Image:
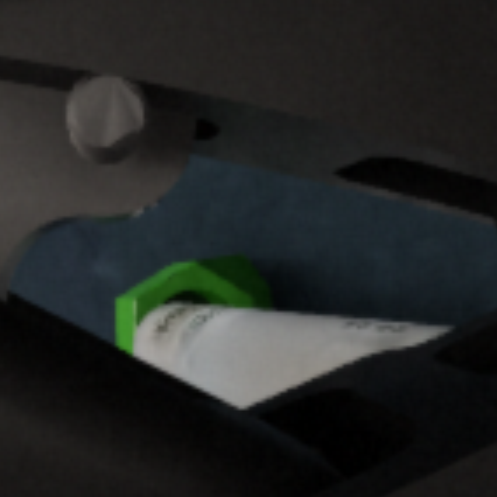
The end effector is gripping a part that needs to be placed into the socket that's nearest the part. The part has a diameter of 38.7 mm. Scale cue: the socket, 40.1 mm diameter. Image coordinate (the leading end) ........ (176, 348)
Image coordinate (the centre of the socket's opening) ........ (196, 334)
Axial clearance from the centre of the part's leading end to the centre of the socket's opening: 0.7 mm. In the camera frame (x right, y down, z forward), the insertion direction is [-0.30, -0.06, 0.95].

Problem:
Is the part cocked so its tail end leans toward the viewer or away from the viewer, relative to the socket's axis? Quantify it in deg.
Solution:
1 degree toward
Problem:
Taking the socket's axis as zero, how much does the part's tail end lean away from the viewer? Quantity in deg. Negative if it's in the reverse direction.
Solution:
-1
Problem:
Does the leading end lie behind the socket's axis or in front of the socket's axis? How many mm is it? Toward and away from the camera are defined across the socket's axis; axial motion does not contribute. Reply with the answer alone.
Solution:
8 mm in front
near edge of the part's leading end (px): (132, 339)
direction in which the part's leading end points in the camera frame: [-0.28, -0.07, 0.96]
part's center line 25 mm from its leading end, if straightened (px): (194, 352)
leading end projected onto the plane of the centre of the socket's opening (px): (175, 347)
